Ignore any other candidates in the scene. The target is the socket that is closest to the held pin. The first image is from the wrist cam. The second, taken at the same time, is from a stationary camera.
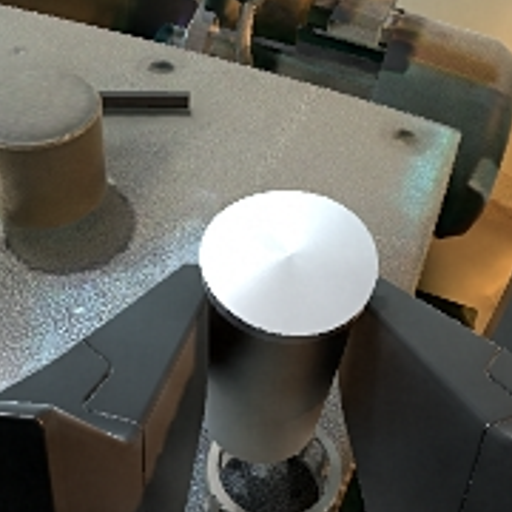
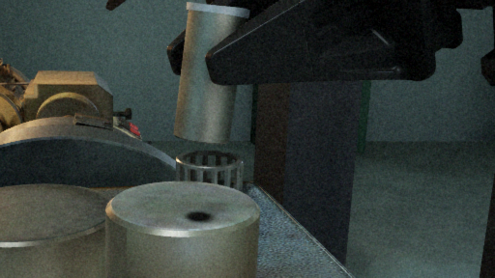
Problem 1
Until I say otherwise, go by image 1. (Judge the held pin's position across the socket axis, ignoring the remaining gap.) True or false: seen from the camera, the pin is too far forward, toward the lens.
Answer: False
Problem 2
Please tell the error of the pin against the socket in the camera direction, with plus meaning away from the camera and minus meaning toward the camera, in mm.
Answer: +5.5 mm
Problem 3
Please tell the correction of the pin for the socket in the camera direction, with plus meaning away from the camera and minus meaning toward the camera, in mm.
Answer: -5.5 mm
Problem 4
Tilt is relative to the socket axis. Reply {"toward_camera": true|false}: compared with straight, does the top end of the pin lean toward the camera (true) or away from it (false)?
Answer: {"toward_camera": true}
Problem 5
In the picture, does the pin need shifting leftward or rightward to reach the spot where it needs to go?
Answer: It needs shifting rightward.
